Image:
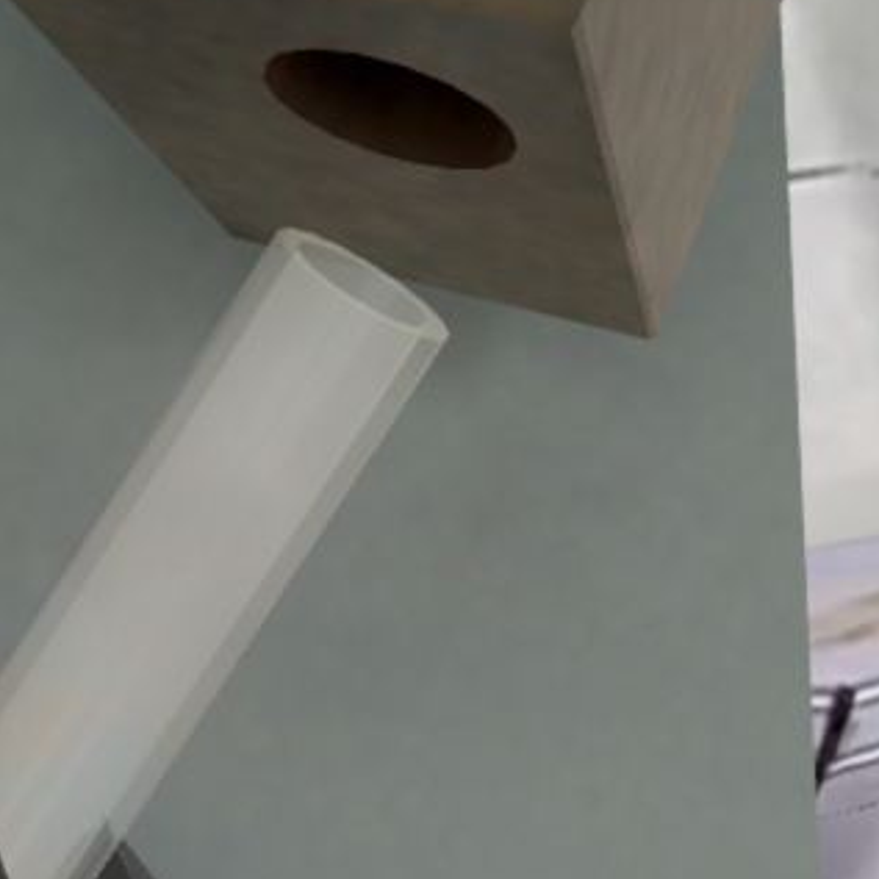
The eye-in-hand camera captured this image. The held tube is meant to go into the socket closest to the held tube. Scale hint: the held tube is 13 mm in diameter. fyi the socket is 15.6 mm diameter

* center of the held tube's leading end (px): (362, 285)
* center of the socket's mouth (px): (387, 112)
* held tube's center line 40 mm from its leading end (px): (31, 798)
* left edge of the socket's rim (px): (261, 70)
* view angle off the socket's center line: 71°
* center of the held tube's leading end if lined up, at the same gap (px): (341, 239)
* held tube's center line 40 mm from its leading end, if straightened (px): (150, 861)
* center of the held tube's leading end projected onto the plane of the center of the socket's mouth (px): (404, 170)

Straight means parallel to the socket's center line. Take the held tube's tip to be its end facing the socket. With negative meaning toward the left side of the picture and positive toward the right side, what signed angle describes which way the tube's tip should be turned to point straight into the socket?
-13°

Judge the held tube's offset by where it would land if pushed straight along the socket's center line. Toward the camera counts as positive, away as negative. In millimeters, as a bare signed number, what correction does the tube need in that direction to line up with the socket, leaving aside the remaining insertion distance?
9.3

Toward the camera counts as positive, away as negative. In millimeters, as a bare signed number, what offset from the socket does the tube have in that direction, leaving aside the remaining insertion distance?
-9.3
